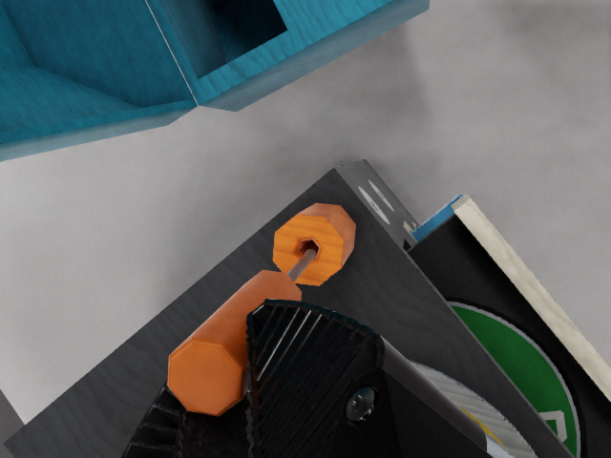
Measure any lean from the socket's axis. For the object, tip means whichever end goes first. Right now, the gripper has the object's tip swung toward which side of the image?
Right

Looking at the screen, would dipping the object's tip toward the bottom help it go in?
Yes

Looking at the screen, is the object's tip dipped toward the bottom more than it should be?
No

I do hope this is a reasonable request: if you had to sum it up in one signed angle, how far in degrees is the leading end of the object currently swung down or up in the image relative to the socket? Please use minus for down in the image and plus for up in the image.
+5°

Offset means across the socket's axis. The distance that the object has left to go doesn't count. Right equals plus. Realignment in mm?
-2.2 mm
